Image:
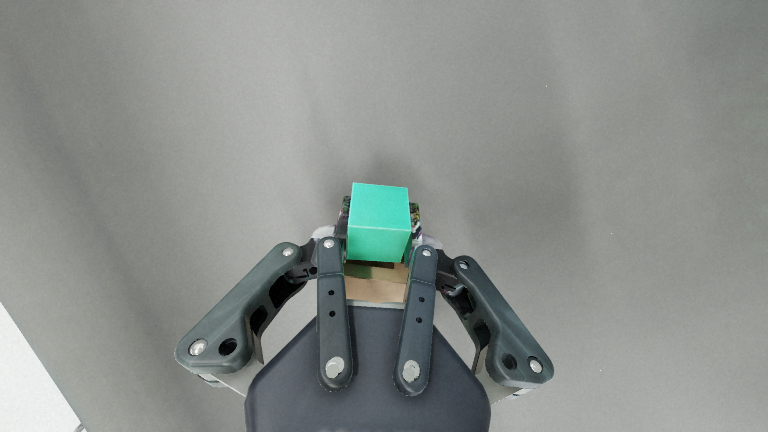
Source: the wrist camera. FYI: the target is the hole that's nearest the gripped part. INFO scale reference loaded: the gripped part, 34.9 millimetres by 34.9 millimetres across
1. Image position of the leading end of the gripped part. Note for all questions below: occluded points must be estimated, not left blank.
(374, 239)
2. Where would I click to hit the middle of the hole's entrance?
(373, 245)
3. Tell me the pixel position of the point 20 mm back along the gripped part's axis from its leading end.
(377, 221)
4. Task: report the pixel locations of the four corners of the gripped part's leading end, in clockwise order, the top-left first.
(351, 217), (398, 221), (400, 263), (346, 259)
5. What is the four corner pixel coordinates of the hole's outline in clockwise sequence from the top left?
(351, 224), (398, 230), (398, 269), (343, 263)
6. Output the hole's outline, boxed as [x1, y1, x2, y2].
[343, 224, 398, 269]
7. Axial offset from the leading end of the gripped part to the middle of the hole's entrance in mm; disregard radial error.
4.3 mm
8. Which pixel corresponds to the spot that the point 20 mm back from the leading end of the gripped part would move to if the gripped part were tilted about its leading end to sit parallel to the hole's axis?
(377, 218)
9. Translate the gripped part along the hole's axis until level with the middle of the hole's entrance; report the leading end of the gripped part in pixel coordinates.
(373, 243)
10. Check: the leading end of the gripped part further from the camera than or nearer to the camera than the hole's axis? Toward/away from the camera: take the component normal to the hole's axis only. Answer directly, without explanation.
Further
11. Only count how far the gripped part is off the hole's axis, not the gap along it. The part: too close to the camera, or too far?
Too far
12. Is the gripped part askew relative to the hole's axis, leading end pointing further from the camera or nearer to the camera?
Further
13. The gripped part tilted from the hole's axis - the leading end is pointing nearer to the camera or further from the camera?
Further
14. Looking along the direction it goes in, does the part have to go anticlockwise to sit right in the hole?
No
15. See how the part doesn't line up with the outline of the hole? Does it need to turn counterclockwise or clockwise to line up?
clockwise
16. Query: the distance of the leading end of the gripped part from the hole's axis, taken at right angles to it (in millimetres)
2.1
